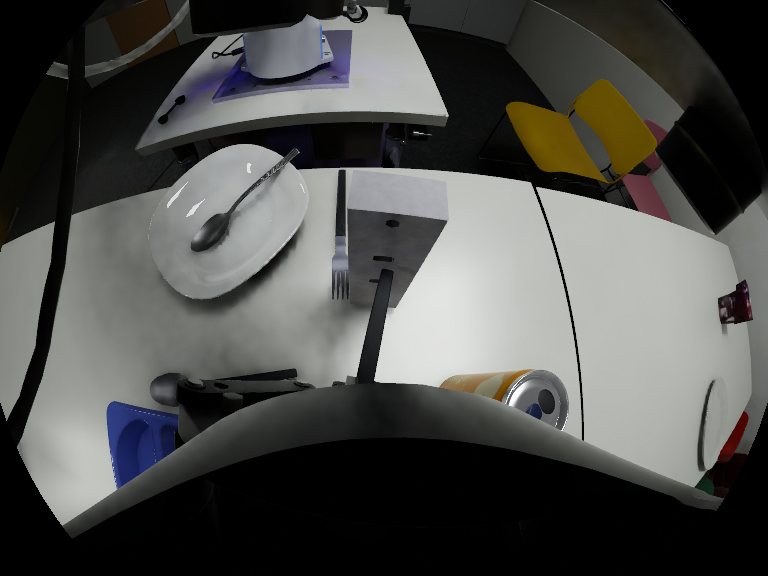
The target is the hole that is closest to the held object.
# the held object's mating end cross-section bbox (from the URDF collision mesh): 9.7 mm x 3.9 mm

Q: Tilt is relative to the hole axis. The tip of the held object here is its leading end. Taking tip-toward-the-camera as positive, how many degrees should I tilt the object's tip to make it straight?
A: 4 degrees
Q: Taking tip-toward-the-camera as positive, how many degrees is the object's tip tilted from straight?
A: -4 degrees
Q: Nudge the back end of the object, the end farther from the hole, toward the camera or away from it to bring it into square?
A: Away from it
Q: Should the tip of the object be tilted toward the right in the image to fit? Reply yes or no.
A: no
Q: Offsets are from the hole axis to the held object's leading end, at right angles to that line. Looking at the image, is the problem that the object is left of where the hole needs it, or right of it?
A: It's right of it.
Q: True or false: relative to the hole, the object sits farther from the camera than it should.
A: True
